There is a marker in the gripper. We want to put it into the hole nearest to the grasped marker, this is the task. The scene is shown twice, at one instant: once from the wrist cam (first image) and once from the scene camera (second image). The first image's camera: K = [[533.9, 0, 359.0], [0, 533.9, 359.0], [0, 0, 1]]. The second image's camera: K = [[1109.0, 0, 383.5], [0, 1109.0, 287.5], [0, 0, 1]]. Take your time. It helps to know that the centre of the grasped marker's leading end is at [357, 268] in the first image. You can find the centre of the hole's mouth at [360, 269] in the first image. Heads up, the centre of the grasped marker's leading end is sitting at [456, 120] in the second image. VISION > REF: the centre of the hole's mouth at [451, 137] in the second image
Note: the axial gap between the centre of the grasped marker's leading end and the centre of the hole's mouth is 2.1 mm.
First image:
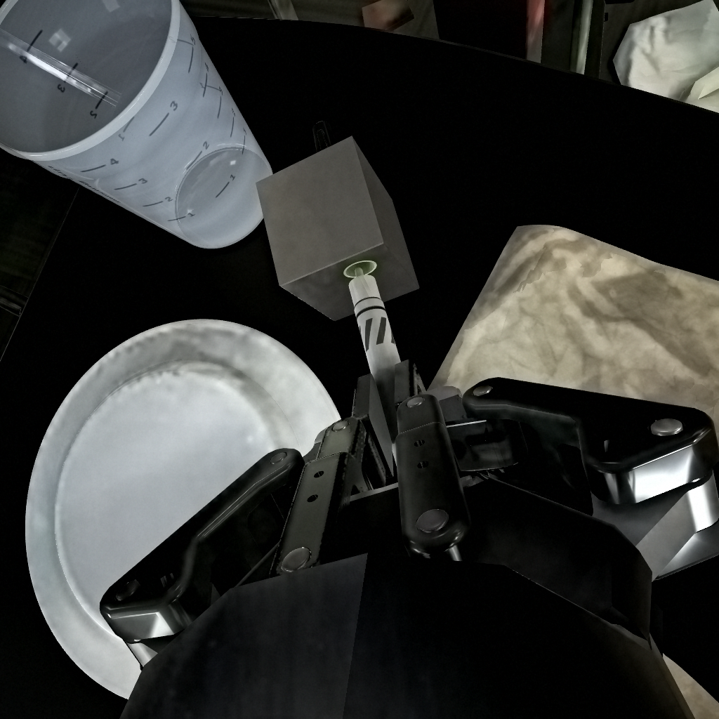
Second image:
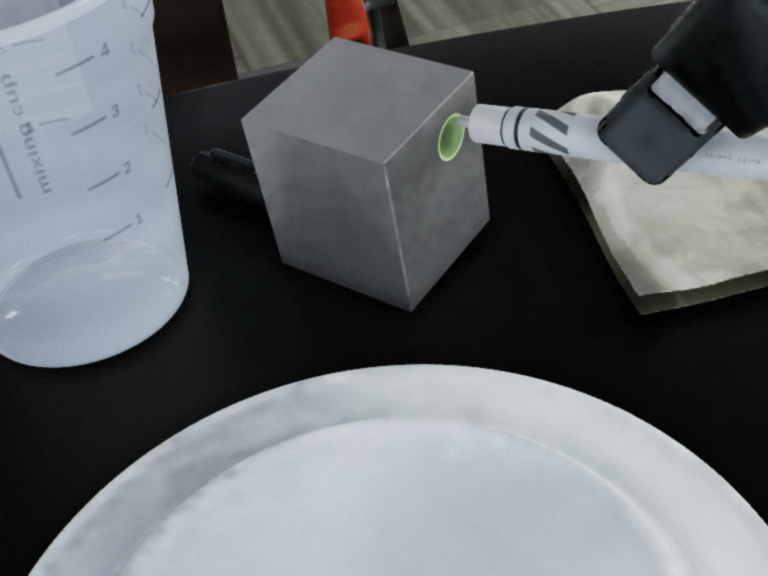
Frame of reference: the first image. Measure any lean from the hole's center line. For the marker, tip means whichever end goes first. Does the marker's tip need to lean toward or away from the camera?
It needs to lean toward the camera.
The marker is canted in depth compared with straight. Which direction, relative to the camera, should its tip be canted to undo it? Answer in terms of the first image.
Toward the camera
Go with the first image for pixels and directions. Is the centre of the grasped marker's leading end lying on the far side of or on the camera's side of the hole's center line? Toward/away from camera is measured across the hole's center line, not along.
Camera's side
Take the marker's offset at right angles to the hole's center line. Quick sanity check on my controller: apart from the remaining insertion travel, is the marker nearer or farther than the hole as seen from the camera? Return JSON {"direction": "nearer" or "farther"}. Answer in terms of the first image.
{"direction": "nearer"}
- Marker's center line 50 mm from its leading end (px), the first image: [388, 378]
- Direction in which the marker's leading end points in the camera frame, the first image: [-0.23, -0.88, 0.41]
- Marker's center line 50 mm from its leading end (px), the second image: [617, 140]
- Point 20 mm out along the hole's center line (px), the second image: [511, 154]
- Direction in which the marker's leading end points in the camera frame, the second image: [-0.81, -0.19, 0.56]
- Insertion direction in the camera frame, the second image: [-0.81, -0.31, 0.49]
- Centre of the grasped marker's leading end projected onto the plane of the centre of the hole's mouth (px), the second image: [450, 118]
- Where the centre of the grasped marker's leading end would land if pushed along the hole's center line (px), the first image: [356, 263]
